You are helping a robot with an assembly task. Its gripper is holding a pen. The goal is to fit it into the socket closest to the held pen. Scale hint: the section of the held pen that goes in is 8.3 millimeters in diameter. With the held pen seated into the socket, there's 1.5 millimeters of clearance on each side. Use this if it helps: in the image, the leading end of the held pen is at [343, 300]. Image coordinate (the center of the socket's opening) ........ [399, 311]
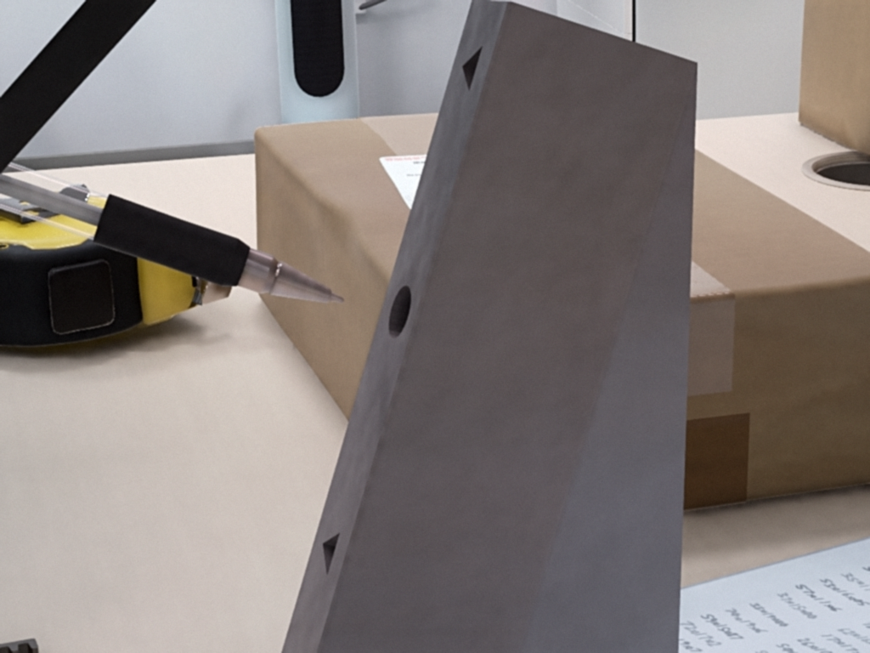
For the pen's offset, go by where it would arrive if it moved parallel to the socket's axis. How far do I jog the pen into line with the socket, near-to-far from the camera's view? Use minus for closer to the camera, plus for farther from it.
-8 mm
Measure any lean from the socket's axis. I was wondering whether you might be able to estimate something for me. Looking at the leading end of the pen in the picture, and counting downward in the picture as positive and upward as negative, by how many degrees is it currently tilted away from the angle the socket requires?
+4°
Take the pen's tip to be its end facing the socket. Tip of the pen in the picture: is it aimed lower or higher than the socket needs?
lower
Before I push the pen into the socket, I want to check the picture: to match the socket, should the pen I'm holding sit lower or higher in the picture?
higher
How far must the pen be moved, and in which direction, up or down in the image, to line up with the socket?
1 mm up
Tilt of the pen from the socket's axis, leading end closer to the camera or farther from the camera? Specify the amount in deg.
closer, 12°
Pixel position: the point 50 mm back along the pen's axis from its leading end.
[114, 222]
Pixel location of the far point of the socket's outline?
[390, 309]
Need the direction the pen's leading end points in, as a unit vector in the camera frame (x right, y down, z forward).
[0.94, 0.32, 0.15]
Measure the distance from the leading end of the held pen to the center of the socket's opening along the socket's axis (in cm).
1.0 cm
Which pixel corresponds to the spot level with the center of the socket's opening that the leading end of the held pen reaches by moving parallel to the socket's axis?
[387, 312]
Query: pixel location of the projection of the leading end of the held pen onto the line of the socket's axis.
[355, 300]
